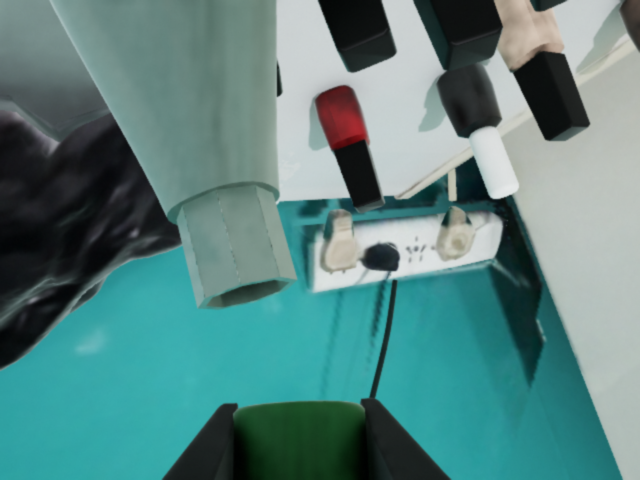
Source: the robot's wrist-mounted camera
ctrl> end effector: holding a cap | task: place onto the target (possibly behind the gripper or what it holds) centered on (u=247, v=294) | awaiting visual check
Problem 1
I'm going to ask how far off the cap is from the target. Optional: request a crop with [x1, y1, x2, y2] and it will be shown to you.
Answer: [20, 120, 380, 480]
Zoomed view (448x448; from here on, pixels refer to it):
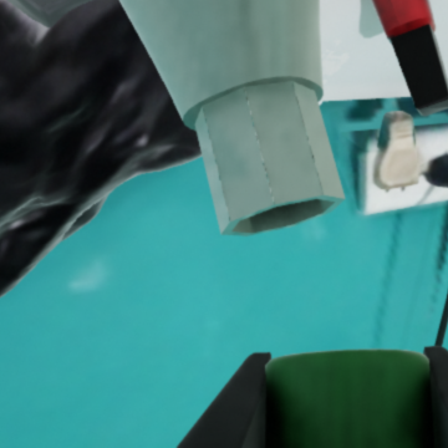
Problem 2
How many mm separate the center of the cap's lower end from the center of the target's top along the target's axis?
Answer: 20.7 mm
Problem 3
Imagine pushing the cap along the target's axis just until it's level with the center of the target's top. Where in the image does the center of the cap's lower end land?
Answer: (308, 214)
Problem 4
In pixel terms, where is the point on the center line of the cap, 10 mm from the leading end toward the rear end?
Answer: (349, 433)
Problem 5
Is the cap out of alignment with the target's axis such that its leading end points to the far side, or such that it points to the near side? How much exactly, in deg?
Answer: Far side, 4 deg
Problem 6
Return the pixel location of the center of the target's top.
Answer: (283, 216)
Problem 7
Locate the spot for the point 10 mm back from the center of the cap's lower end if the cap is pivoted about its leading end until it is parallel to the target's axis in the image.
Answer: (366, 430)
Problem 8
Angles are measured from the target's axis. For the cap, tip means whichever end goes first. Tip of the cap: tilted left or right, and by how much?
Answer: Right by 14°
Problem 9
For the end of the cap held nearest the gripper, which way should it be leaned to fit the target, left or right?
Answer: right
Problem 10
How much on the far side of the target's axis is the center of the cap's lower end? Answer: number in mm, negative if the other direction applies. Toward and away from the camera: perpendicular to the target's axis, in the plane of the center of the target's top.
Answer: 2.9
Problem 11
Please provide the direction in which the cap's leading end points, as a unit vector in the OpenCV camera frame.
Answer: [-0.04, -0.94, 0.34]
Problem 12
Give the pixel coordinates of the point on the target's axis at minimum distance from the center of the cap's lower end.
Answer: (321, 363)
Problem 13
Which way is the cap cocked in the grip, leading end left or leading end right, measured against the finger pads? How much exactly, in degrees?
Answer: 0 deg
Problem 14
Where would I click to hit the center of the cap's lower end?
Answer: (346, 356)
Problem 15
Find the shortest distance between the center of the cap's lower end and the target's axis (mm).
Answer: 4.6 mm
